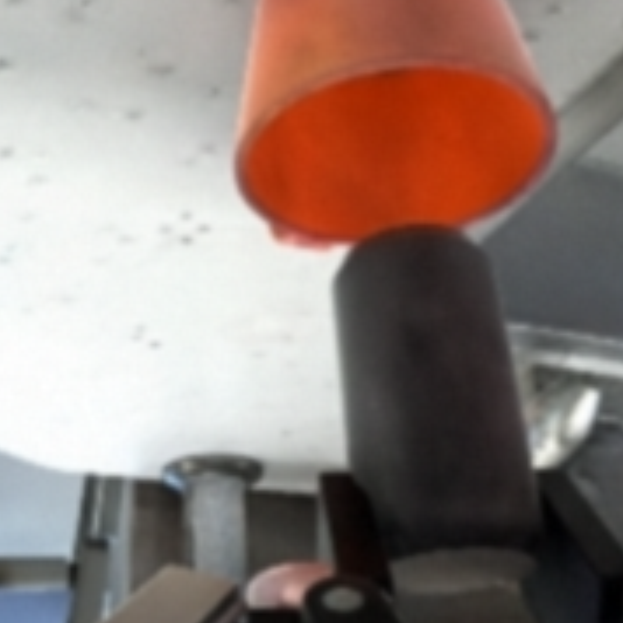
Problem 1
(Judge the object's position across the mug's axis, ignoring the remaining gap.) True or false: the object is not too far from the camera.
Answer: False
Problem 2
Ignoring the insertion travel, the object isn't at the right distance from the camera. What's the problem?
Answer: It's too far from the camera.
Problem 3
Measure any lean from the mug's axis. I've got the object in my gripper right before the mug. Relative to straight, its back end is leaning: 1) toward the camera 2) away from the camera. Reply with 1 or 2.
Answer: 1
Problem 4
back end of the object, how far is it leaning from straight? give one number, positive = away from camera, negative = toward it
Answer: -3°
